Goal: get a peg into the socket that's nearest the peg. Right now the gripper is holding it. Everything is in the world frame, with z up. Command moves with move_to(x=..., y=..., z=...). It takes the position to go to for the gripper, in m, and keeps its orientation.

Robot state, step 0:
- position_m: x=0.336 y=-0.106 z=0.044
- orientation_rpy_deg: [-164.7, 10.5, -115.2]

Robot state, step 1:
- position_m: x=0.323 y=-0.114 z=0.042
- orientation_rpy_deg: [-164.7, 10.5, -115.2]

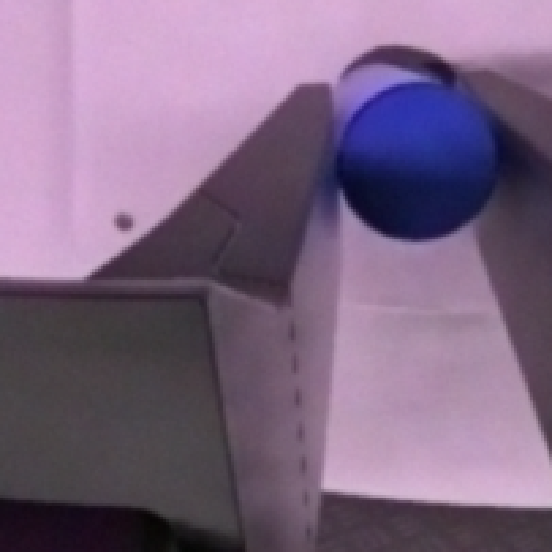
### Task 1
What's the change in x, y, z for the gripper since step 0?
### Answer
x=-0.013 y=-0.008 z=-0.002
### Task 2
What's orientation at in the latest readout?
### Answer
[-164.7, 10.5, -115.2]
